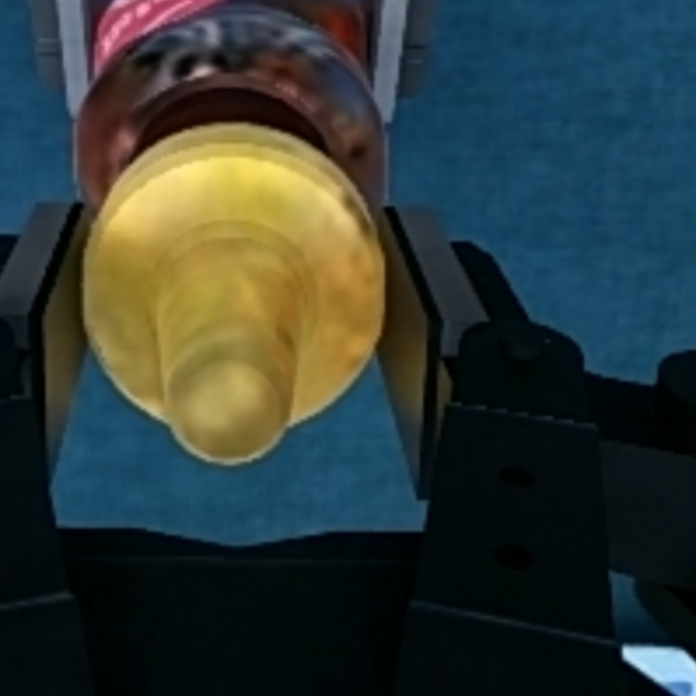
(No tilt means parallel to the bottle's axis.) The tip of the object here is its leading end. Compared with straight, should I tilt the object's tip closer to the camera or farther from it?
Closer to the camera.
